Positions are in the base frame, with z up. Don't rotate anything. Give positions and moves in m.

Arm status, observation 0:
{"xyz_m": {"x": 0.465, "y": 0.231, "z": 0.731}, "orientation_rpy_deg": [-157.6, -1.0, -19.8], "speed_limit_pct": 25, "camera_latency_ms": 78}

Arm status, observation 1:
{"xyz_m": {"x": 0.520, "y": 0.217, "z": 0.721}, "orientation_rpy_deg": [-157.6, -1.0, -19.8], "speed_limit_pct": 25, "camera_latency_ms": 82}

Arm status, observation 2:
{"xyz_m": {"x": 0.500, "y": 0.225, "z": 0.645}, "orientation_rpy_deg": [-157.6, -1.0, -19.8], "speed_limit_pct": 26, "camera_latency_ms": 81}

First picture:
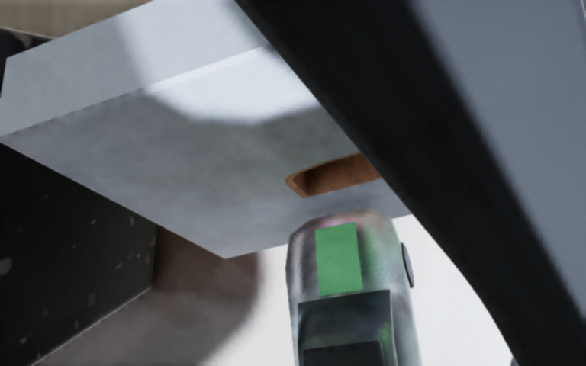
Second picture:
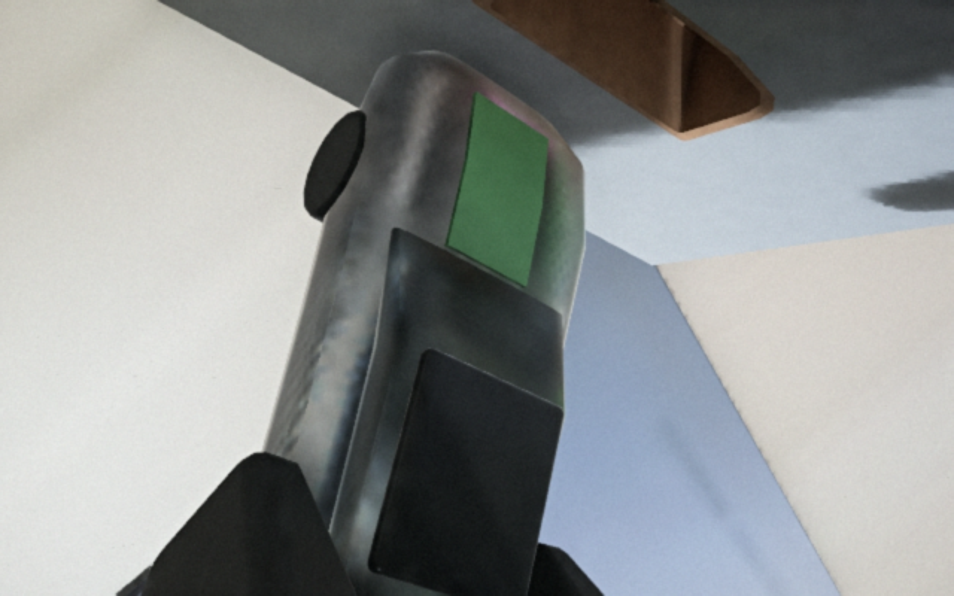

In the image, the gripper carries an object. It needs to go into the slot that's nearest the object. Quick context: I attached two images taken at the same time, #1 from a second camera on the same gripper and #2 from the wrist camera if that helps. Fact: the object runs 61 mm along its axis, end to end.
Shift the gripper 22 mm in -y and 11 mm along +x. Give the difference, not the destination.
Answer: {"x": 0.011, "y": -0.022, "z": 0.000}
